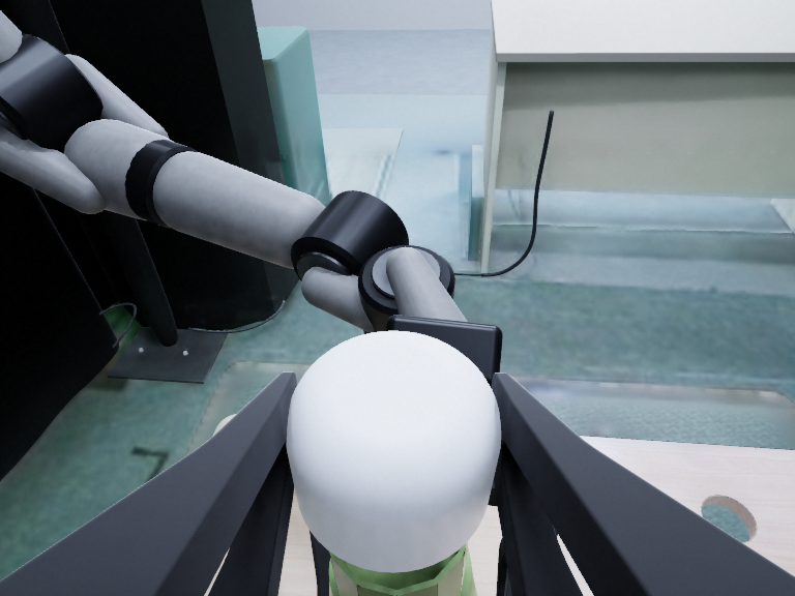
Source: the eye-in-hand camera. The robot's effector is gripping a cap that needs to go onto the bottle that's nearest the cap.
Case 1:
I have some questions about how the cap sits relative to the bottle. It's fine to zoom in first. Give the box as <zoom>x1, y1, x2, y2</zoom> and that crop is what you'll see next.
<zoom>260, 276, 580, 596</zoom>
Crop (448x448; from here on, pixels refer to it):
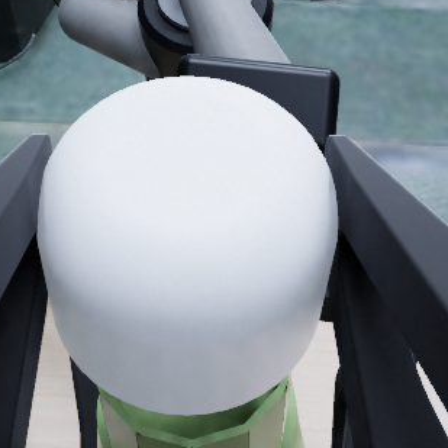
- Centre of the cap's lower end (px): (186, 276)
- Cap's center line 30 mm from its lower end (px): (190, 156)
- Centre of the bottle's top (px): (192, 339)
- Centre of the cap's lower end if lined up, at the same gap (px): (187, 264)

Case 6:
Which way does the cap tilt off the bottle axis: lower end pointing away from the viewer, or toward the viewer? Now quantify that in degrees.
Away, 0.9°

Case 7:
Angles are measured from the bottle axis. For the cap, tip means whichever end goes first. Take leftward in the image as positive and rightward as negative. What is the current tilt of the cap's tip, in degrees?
3.0°
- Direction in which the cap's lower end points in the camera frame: [-0.02, 0.75, 0.66]

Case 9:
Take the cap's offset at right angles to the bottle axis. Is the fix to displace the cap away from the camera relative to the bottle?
Yes

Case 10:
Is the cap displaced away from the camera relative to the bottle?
No
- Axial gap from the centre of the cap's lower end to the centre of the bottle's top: 24.2 mm
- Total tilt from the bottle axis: 3.2°
